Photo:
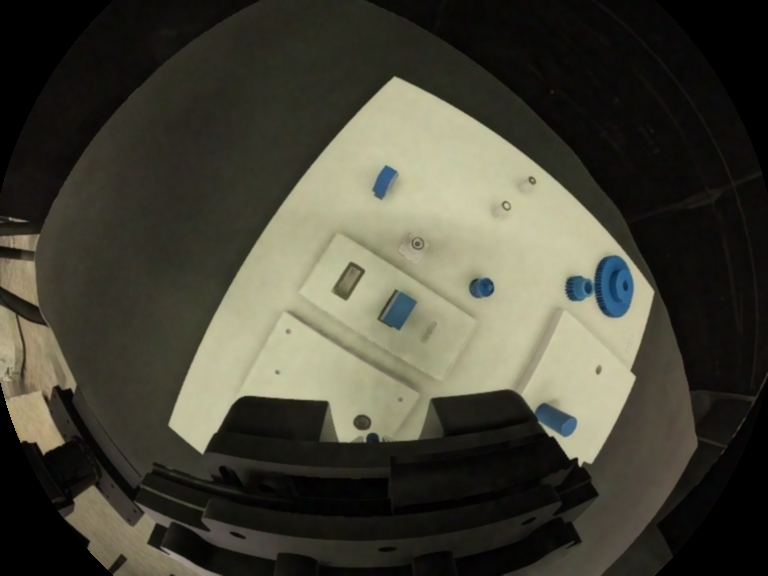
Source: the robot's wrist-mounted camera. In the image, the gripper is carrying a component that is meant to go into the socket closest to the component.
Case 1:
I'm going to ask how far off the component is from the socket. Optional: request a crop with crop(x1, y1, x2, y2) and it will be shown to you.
crop(320, 380, 420, 480)
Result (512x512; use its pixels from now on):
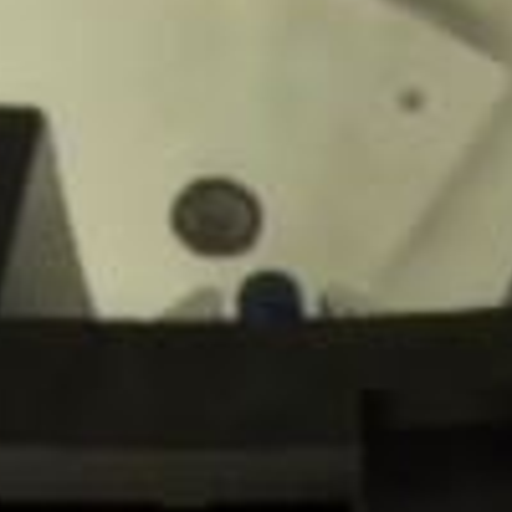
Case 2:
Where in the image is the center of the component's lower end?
(269, 296)
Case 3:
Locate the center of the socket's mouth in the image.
(216, 218)
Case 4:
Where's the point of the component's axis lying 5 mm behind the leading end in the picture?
(270, 313)
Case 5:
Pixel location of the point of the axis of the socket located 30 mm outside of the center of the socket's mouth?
(218, 320)
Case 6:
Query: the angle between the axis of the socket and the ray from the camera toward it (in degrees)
25
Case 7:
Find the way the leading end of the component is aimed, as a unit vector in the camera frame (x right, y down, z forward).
[-0.07, 0.08, 0.99]
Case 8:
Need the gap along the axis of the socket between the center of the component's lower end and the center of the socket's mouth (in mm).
17.7
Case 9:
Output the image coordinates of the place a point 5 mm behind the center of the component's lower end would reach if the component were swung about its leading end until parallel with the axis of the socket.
(270, 314)
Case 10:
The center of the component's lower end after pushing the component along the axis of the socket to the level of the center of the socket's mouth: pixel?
(263, 238)
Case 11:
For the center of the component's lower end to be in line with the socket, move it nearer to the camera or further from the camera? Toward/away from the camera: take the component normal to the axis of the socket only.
nearer
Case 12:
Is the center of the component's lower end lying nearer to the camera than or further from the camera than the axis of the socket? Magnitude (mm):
3.4 mm further
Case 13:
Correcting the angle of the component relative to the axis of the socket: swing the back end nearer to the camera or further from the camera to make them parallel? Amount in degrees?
Hard to tell from this view: probably between 27 degrees nearer and 6 degrees further. I'd look again from closer, or from another side.
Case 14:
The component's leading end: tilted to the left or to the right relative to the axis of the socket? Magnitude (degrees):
Hard to tell from this view: somewhere between 16 degrees left and 13 degrees right. I'd look again from closer, or from another side.
